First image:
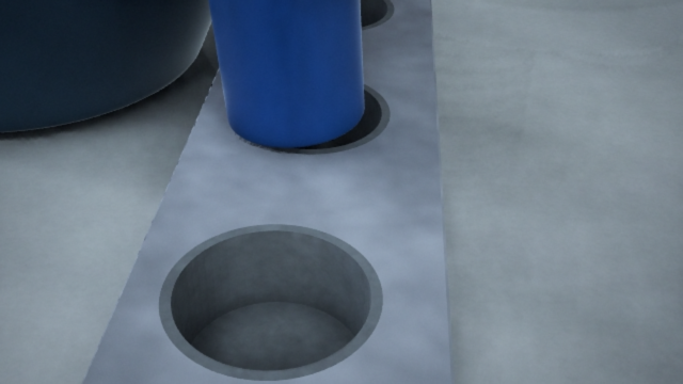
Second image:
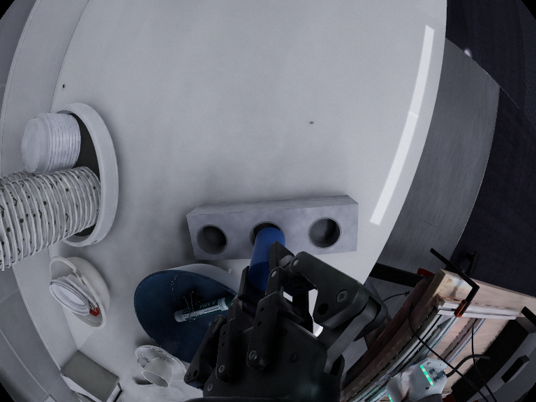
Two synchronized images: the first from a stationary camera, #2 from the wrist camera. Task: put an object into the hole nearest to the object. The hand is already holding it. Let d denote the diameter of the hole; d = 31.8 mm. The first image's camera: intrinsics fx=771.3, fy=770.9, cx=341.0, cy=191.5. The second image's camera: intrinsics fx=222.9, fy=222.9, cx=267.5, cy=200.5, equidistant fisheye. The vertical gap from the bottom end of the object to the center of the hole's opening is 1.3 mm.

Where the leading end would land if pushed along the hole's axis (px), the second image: (270, 239)
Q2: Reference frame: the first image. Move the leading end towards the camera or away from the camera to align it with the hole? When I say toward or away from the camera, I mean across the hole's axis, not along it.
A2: Away
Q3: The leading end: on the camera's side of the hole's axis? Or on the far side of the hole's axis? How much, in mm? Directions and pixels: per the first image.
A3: Camera's side, 3 mm
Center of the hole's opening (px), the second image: (266, 237)
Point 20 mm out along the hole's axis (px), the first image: (310, 25)
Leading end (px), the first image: (296, 112)
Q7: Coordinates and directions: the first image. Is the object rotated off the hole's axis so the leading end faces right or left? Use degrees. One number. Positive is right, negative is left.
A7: 4.9
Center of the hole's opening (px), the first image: (310, 110)
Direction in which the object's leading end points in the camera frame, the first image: [0.05, 0.81, 0.58]
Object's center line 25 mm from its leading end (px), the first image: (285, 2)
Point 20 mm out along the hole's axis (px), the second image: (265, 246)
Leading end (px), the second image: (270, 240)
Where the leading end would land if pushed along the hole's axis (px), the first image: (296, 117)
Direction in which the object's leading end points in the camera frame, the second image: [0.06, -0.32, 0.95]
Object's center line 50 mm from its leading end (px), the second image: (267, 269)
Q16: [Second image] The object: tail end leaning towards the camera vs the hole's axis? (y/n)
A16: No
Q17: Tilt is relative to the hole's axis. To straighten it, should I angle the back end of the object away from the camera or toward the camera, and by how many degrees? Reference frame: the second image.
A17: Toward the camera, 4.8 degrees
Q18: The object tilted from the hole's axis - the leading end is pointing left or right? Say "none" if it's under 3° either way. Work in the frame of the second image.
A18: none
